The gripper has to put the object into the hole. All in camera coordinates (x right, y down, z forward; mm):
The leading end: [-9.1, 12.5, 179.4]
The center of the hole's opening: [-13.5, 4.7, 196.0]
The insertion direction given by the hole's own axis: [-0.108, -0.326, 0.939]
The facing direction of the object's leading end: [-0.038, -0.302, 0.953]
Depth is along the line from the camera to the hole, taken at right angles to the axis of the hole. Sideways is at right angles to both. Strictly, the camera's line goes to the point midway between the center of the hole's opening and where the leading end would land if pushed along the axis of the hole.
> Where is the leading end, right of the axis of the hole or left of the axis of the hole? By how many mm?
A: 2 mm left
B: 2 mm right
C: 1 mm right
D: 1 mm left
B
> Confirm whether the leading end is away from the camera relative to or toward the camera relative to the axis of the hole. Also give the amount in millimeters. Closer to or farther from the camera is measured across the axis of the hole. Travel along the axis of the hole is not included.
away, 2 mm
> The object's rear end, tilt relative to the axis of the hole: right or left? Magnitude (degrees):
left, 4 deg
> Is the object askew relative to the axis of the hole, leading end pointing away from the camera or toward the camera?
away
